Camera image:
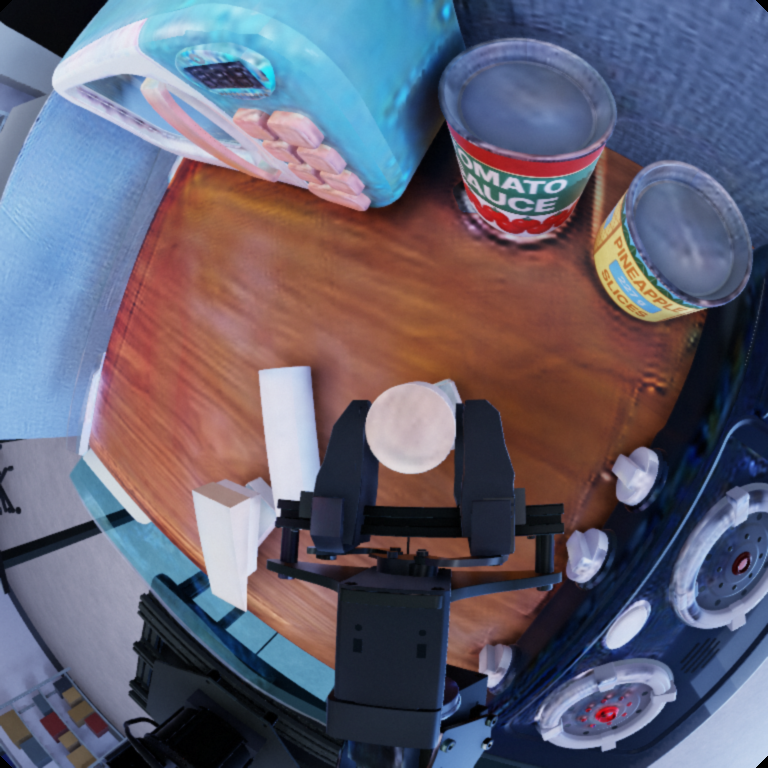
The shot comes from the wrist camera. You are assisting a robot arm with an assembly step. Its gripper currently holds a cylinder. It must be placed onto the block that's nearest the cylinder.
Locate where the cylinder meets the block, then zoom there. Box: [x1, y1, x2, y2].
[350, 330, 550, 530]
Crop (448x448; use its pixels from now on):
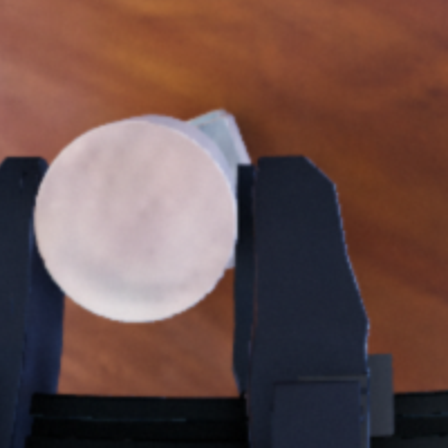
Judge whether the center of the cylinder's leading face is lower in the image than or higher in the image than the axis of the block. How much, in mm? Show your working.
Leading end at (152,198), block at (179,210)
Gap along the axis ≈ 18.7 mm
Pushed straight on, it lands at (170,185)
Its miss has a component of 24.0 px up in the image
Scale that way ≈ 4.9 px/mm
Offset = 24.0 / 4.9 = 4.9 mm
So: Higher, 4.9 mm
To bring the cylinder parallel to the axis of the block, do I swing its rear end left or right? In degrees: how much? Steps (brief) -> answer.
Leading end at (152,198)
20 mm back along its center line: (140,214)
If it were straight, that would be at (128,215)
The difference has a component of 12.6 px right
At about 6.25 px/mm, that's 12.6 / 6.25 = 2.0 mm
Its rear end leans asin(2.0 / 20) = 6° that way, so its leading end points left
So: Left, 6°
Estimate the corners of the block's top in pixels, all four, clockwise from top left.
(83,168), (224,113), (277,252), (134,301)
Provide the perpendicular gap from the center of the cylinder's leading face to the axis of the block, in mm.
5.3 mm
